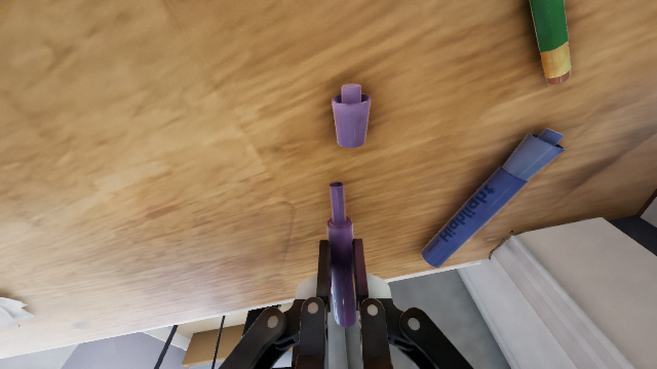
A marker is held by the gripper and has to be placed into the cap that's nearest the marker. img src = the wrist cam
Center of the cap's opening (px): (351, 141)
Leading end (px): (336, 184)
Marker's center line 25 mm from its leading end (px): (339, 220)
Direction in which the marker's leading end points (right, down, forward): [-0.08, -0.91, -0.41]
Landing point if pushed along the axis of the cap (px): (334, 147)
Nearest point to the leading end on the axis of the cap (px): (351, 178)
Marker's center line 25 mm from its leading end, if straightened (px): (338, 214)

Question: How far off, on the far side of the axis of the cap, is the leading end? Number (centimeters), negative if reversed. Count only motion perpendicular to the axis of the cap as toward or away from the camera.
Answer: -0.6

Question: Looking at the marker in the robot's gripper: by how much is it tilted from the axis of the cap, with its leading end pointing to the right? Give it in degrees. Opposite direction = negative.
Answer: -1.4

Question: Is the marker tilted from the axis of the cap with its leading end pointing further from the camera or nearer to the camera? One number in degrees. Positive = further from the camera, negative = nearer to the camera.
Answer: +13.3

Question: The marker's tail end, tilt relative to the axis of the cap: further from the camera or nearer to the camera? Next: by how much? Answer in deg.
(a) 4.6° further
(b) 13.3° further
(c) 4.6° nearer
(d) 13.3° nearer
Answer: d
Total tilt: 13.4°
